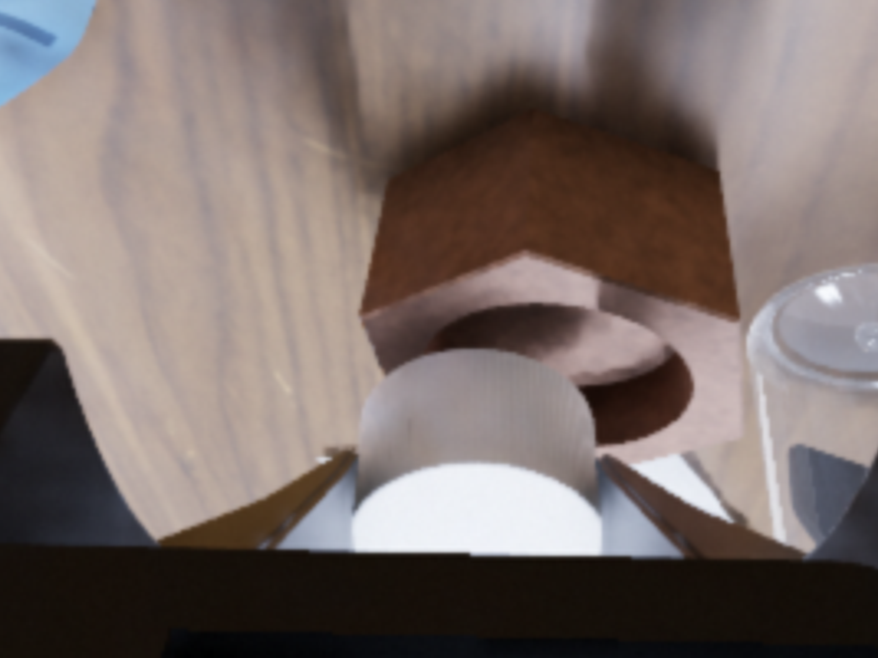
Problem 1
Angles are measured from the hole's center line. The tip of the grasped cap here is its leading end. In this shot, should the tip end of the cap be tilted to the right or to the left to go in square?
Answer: It should be tilted to the right.
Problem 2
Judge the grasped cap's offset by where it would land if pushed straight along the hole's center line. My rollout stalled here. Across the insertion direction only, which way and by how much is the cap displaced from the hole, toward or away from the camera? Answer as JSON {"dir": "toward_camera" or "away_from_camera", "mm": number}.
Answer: {"dir": "away_from_camera", "mm": 6.1}
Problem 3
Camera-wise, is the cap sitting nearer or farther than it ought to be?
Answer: farther
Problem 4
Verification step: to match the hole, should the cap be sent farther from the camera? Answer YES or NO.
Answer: NO
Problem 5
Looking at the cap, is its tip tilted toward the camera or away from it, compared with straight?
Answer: away
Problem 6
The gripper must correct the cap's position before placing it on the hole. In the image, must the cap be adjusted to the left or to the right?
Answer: To the right
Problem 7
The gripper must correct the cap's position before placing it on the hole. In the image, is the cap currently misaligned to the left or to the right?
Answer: To the left
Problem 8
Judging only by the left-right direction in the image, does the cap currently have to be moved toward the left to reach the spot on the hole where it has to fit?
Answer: No
